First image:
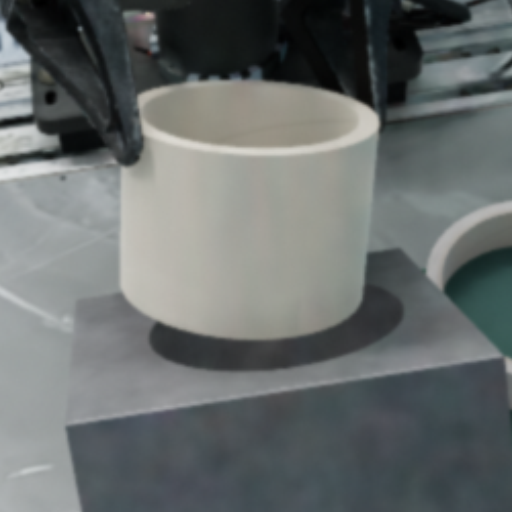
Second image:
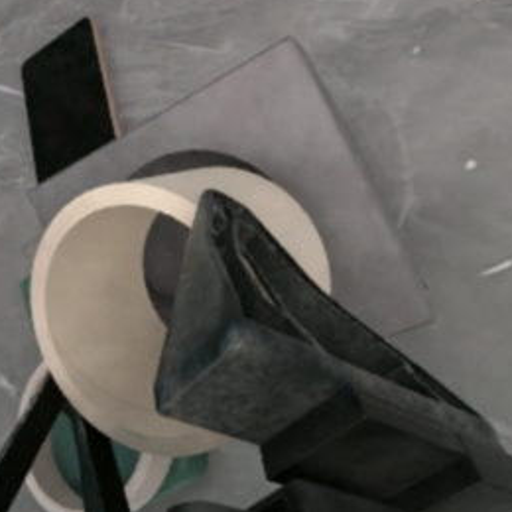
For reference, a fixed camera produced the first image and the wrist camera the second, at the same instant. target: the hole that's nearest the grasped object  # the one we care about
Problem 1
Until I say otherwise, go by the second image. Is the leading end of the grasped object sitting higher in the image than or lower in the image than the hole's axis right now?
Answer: Lower

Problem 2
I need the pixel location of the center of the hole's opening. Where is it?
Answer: [198, 255]

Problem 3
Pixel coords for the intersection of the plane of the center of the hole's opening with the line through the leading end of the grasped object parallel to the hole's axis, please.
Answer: [226, 265]

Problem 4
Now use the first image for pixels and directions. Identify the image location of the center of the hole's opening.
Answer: [273, 320]

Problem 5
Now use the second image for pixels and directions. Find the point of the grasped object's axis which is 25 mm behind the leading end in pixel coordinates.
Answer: [189, 292]

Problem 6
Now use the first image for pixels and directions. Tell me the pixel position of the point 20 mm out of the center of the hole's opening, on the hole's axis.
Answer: [265, 262]

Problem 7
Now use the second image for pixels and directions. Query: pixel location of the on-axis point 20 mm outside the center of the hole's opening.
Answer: [184, 270]

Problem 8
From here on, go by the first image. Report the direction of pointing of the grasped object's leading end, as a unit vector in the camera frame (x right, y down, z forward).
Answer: [-0.01, 0.93, 0.37]

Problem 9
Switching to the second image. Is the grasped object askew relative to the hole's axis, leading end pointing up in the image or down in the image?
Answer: Down

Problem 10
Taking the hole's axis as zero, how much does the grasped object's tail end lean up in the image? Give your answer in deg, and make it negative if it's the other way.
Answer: +2

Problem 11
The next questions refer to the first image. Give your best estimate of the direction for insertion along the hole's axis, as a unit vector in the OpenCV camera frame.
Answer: [0.16, 0.96, 0.23]

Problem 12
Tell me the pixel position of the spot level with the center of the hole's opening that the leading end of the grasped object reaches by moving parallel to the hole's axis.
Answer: [245, 316]

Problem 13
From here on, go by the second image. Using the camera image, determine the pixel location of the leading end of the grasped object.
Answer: [220, 274]

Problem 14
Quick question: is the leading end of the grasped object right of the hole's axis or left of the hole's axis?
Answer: Right

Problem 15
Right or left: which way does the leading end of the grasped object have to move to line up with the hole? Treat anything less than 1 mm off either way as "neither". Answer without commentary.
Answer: Left

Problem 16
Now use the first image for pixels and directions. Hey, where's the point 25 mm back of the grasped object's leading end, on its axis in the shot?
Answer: [243, 212]

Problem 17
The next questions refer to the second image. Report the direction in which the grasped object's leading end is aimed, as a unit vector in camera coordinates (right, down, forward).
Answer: [0.52, -0.16, 0.84]

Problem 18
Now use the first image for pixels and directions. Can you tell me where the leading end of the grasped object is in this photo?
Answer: [240, 282]

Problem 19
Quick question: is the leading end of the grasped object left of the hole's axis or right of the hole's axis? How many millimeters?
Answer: 9.2 mm left

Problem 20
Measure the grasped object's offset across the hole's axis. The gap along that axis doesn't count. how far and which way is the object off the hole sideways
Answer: 9.2 mm left
